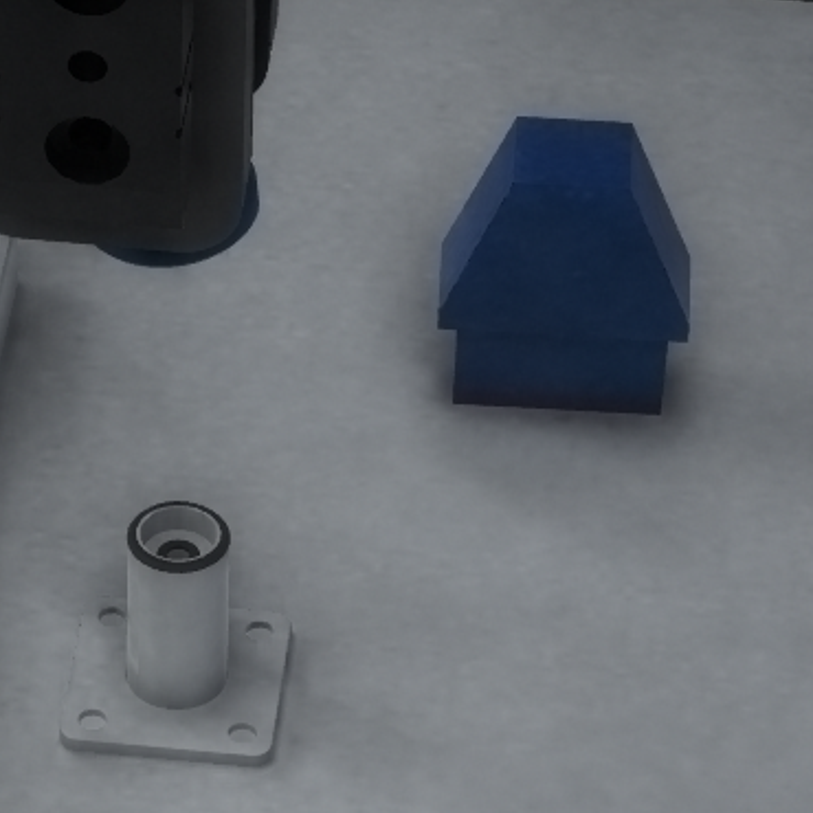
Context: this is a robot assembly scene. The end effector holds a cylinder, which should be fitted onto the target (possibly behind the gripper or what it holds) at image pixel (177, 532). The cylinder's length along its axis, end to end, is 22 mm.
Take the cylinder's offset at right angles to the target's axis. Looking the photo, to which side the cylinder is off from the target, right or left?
Left

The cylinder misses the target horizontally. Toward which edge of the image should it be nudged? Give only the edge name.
right

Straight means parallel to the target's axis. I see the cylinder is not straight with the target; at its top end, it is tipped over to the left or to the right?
It is tipped to the left.

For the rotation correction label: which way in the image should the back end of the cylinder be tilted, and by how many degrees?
Right, 8°

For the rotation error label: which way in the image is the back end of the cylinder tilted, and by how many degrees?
Left, 8°

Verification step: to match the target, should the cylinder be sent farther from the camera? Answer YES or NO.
NO

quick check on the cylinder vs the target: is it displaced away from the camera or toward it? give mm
away from the camera, 8 mm

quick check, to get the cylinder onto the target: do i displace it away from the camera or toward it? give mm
toward the camera, 8 mm
